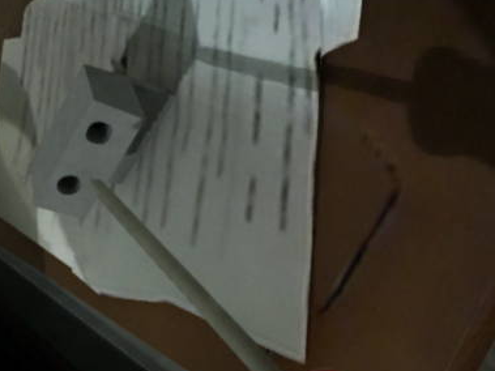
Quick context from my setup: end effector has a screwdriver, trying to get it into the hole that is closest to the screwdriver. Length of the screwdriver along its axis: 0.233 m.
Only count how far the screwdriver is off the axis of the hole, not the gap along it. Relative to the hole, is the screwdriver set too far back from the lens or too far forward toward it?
Too far back from the lens, 4 mm.
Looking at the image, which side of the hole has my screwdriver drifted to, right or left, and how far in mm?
Left, 8 mm
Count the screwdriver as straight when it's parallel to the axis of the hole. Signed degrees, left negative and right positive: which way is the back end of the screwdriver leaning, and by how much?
+16°
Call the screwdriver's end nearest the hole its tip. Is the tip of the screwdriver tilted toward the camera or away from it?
away
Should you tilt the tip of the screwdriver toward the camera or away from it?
toward
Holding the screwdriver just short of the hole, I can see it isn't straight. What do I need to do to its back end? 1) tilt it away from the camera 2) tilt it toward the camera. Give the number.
1
